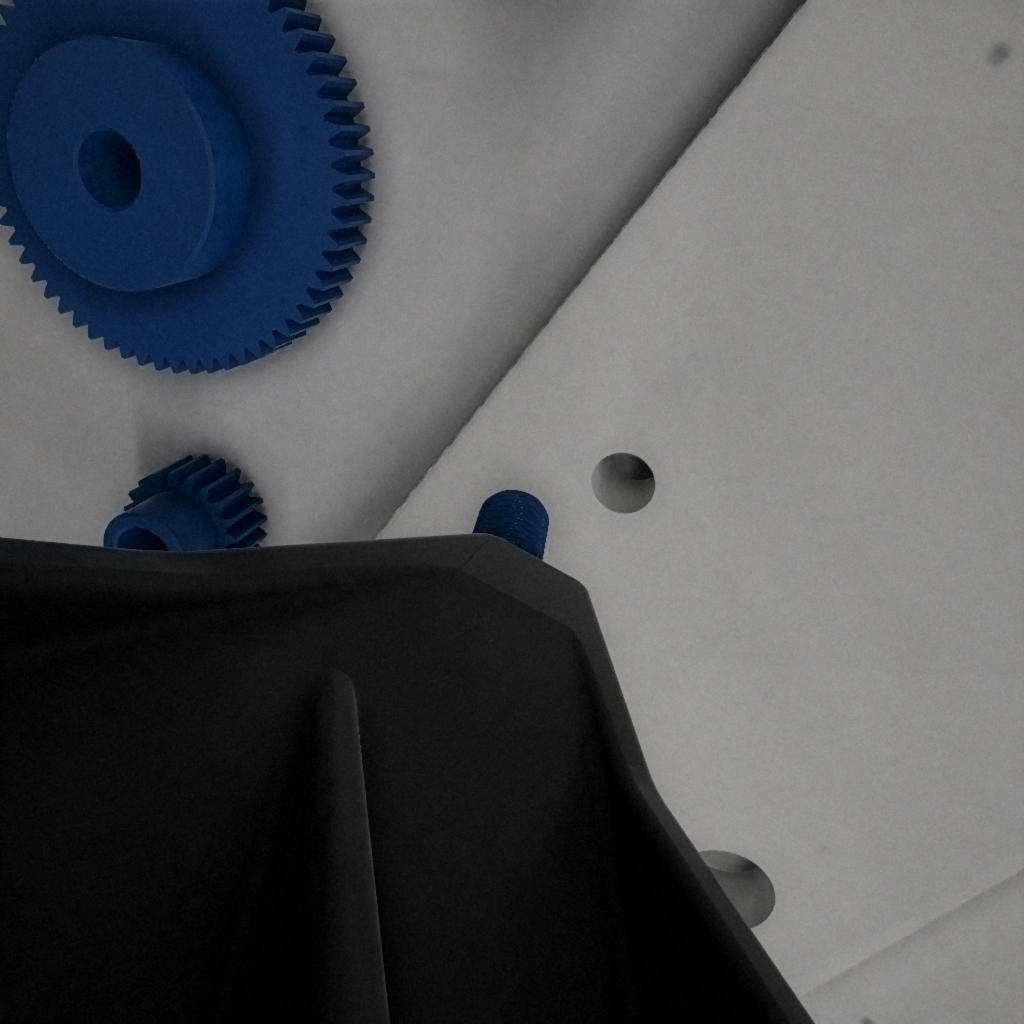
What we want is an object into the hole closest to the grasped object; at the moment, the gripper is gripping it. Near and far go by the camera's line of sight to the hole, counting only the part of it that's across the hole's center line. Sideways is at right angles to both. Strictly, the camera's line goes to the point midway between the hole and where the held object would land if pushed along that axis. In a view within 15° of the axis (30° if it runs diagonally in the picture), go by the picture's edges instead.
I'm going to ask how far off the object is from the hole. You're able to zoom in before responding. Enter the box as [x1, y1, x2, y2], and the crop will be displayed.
[430, 290, 730, 590]
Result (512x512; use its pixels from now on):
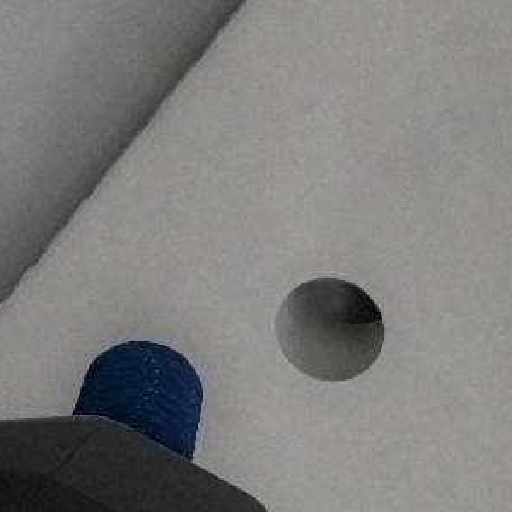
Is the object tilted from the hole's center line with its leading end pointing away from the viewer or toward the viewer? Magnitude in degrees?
toward, 1°
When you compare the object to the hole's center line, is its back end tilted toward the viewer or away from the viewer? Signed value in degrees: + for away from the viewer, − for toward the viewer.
1
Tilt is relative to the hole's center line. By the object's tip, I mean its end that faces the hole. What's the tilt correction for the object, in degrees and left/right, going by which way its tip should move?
11° right
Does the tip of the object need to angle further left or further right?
Further right
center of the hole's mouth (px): [328, 330]
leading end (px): [143, 391]
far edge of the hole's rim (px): [302, 372]
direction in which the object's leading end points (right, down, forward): [0.13, -0.47, 0.87]
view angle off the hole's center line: 22°
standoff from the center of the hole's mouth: 27 mm
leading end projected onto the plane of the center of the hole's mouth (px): [231, 271]
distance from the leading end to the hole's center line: 9 mm
